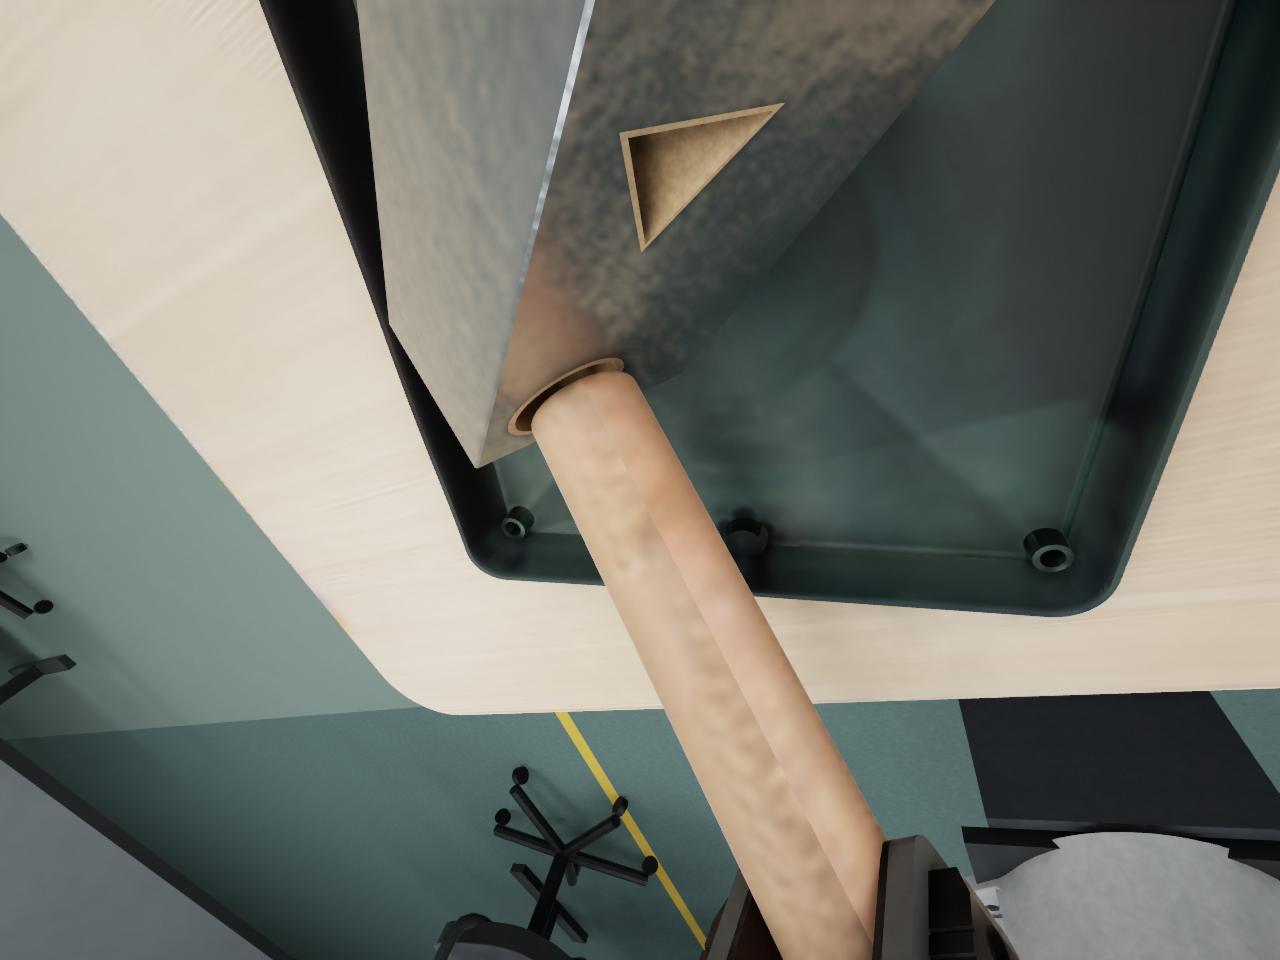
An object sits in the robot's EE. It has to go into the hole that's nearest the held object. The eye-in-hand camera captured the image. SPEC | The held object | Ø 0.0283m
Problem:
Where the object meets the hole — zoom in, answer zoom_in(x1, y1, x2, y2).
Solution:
zoom_in(350, 200, 950, 800)
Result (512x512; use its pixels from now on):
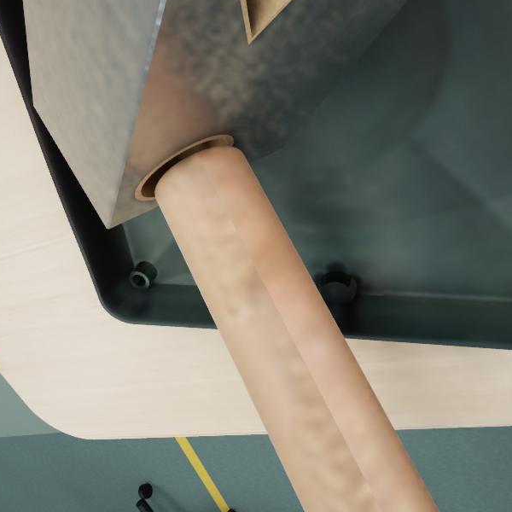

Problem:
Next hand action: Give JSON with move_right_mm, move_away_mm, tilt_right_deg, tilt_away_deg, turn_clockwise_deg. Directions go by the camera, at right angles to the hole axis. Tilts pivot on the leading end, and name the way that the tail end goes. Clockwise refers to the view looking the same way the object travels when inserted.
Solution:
{"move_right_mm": -2.5, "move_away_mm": -0.2, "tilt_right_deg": 5, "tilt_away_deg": 9, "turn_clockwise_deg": 0}
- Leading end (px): (198, 174)
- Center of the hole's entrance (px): (185, 169)
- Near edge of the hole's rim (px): (176, 155)
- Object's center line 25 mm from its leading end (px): (236, 248)
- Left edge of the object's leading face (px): (155, 196)
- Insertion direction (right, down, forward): [-0.53, -0.84, 0.10]
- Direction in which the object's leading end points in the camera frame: [-0.45, -0.86, 0.25]
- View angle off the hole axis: 73°
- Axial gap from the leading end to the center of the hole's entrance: 3.3 mm
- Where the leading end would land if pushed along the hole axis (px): (193, 164)
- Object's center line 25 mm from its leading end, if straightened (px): (244, 246)
